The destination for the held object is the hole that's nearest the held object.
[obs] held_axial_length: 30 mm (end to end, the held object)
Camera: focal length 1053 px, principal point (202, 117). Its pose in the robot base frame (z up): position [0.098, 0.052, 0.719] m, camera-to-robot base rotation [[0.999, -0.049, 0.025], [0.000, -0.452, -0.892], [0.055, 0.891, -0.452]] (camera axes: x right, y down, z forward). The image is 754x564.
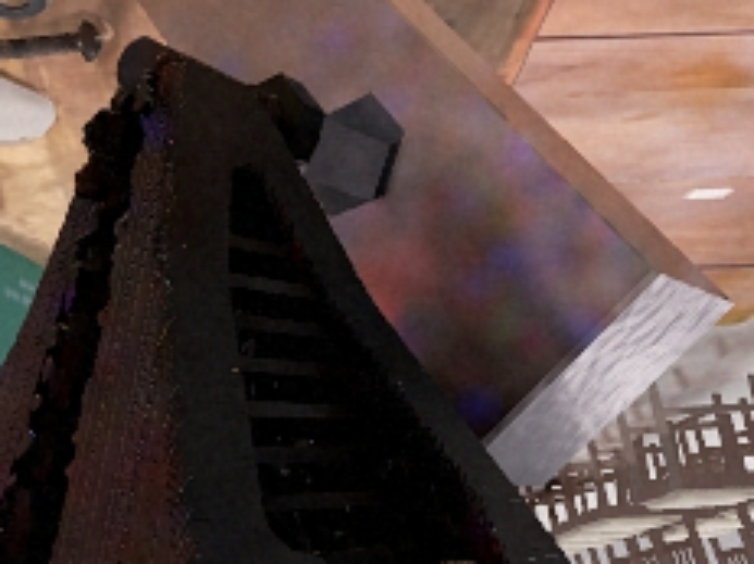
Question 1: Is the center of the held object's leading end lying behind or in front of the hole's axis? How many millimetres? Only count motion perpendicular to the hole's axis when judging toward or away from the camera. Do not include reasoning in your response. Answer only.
in front, 2.0 mm

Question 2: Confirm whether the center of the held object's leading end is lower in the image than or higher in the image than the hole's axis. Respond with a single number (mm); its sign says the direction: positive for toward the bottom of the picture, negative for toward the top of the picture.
0.5

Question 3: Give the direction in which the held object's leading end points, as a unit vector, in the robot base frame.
[0.71, -0.70, 0.03]

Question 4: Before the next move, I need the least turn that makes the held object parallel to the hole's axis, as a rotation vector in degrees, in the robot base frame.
[1, 1, 1]

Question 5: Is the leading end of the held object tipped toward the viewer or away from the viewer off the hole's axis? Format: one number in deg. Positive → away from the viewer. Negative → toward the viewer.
0

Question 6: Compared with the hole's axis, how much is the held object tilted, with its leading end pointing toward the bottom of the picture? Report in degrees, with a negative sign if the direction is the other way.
2
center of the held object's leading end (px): (289, 133)
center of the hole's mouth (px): (351, 154)
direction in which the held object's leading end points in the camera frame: [0.71, 0.31, 0.63]
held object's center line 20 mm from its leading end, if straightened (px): (187, 93)
